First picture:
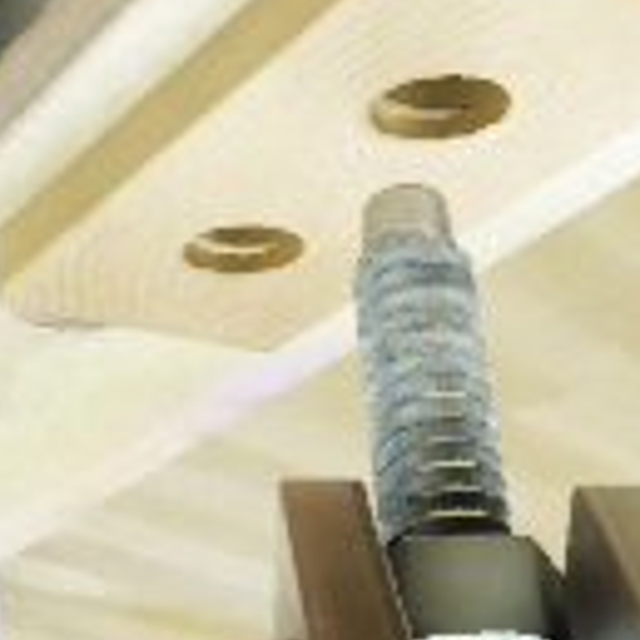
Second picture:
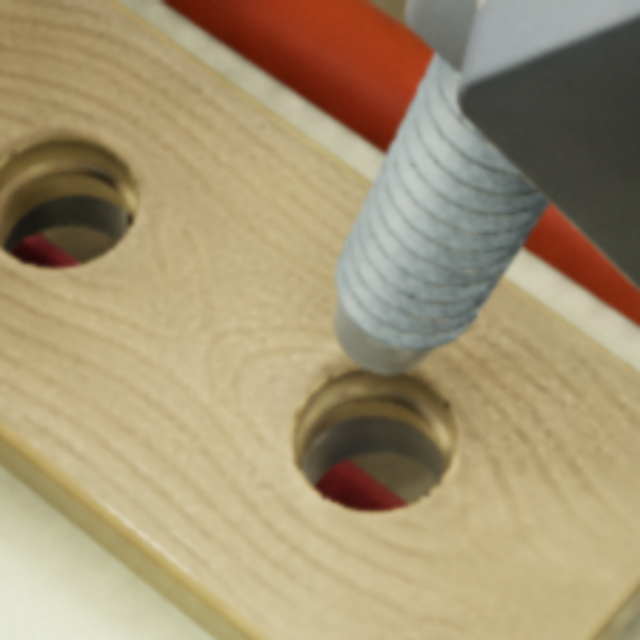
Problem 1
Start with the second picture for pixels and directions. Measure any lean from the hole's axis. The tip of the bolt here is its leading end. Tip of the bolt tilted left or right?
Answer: Left
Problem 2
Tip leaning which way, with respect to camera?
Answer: Away from the camera.
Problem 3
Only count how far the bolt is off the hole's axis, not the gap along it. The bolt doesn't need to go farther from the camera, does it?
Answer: No, it doesn't.
